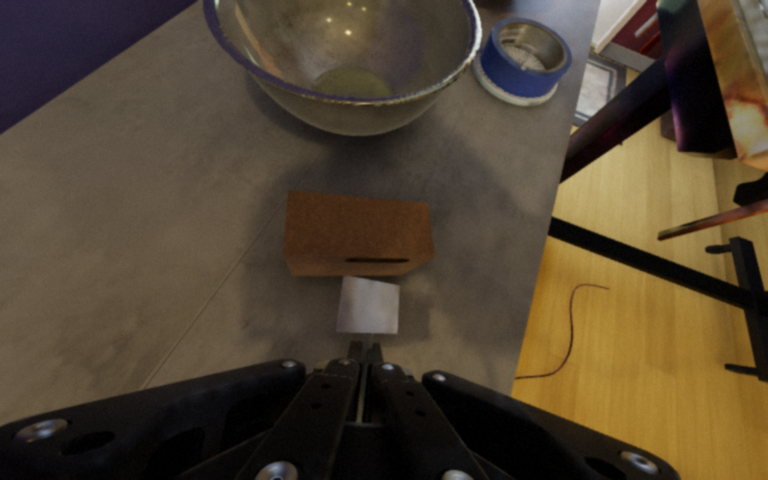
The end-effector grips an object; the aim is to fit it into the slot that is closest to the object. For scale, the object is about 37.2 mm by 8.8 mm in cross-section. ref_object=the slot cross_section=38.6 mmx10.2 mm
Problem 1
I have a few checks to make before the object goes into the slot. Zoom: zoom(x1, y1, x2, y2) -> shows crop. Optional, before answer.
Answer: zoom(250, 220, 470, 440)
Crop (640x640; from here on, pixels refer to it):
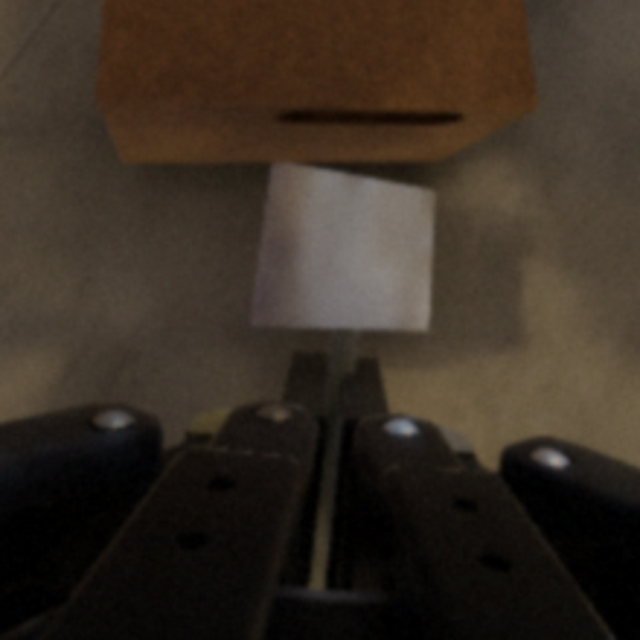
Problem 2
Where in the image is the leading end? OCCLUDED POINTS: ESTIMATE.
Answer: (358, 179)
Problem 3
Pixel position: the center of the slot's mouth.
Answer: (372, 118)
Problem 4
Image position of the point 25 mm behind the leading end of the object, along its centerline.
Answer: (346, 318)
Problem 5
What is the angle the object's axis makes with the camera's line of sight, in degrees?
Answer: 82°
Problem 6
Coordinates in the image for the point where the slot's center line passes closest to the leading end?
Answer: (375, 178)
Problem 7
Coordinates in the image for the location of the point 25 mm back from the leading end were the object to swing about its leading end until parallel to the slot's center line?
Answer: (364, 318)
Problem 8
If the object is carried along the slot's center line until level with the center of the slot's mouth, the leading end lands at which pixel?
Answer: (356, 118)
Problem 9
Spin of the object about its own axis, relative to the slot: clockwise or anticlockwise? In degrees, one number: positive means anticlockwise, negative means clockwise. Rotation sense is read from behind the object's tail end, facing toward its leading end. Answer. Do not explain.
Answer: -24
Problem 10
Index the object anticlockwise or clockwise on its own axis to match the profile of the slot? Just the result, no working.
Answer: Anticlockwise
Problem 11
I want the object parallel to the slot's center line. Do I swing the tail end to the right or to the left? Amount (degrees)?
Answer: Right, 8°
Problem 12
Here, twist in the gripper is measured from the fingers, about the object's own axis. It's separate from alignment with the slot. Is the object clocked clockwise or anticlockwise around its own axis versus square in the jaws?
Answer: Clockwise
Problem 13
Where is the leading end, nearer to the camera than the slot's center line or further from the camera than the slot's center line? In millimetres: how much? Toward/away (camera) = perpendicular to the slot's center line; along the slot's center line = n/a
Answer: Unclear from this view: probably between 6 mm nearer and 4 mm further. I'd look again from closer, or from another side.
